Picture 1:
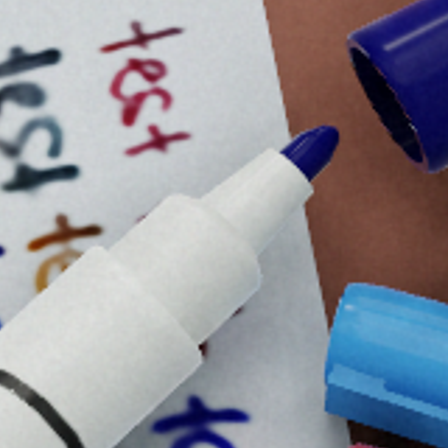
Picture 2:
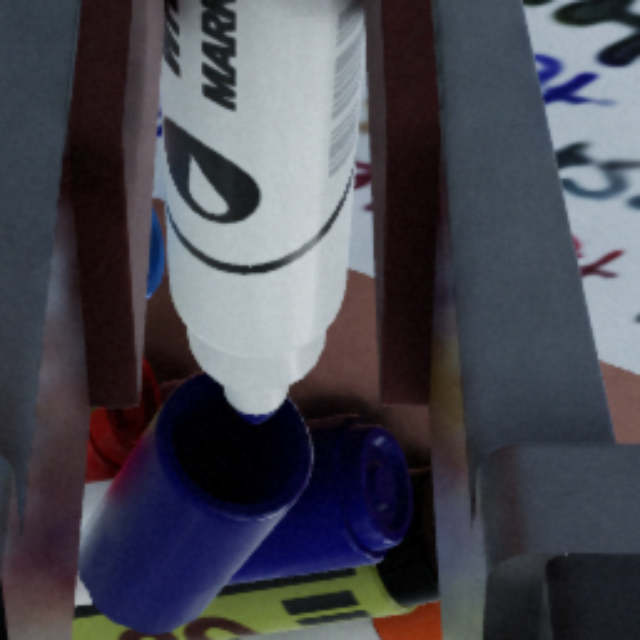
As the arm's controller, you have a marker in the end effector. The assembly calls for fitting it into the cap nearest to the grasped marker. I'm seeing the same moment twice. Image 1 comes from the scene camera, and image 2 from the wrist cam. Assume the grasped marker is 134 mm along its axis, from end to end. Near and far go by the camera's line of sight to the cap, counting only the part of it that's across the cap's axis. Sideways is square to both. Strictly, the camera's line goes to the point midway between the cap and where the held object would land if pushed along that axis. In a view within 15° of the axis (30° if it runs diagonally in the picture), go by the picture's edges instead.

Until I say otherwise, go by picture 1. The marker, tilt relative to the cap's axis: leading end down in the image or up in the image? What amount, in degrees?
up, 16°
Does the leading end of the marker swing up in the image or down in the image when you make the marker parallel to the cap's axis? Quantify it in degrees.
down, 16°
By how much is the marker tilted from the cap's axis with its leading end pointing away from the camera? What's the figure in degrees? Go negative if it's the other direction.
9
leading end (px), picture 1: (337, 127)
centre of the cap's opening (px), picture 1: (385, 104)
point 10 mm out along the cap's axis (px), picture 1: (296, 148)
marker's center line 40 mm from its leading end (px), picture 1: (55, 387)
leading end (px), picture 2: (255, 417)
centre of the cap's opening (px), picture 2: (237, 440)
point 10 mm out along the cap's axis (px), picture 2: (269, 396)
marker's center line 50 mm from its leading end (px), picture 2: (259, 140)
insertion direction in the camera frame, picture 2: [-0.32, 0.59, 0.74]
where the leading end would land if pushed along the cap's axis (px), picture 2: (238, 440)
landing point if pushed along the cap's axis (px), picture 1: (385, 104)
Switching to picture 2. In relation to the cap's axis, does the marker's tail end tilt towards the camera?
yes
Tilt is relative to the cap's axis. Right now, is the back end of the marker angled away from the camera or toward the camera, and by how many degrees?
Toward the camera, 10 degrees
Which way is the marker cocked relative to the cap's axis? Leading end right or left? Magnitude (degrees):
right, 15°
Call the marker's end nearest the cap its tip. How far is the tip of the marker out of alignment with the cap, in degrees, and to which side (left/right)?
15 degrees, right
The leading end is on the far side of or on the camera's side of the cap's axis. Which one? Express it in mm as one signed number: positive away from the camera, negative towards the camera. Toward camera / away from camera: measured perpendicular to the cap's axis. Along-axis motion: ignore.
0.1
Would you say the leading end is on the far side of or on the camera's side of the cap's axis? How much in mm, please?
far side, 0.1 mm
